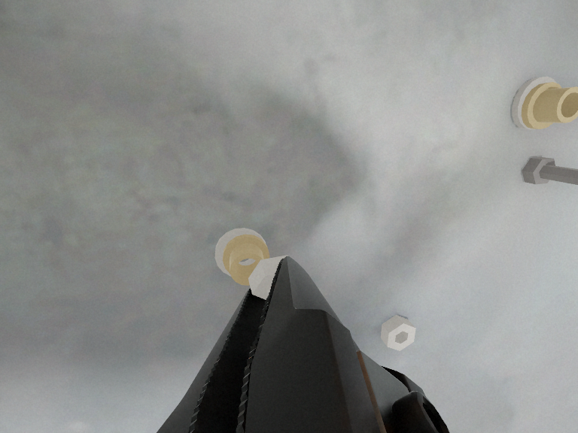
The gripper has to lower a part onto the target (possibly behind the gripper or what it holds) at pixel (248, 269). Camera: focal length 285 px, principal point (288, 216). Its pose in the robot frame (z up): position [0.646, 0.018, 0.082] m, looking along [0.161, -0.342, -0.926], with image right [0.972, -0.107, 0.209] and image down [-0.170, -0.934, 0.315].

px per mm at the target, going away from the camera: 3.2
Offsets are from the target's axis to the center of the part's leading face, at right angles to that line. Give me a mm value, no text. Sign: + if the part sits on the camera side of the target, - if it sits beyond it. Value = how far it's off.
2
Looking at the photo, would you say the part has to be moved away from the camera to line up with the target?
Yes
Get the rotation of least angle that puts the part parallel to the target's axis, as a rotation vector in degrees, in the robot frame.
[-19, -3, 0]
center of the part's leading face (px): (274, 273)
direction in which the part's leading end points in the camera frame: [-0.27, -0.59, 0.76]
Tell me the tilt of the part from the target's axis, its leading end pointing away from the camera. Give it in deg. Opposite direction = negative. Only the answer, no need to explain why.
-19
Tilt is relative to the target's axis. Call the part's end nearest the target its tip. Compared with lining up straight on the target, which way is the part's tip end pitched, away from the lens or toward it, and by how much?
Toward the lens, 19°
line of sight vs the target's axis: 29°
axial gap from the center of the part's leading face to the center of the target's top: 0.008 m
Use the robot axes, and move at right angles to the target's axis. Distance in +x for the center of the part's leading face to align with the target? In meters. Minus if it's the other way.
-0.006
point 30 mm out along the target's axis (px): (261, 351)
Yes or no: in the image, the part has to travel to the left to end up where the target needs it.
Yes
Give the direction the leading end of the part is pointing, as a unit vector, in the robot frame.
[-0.04, 0.33, -0.94]
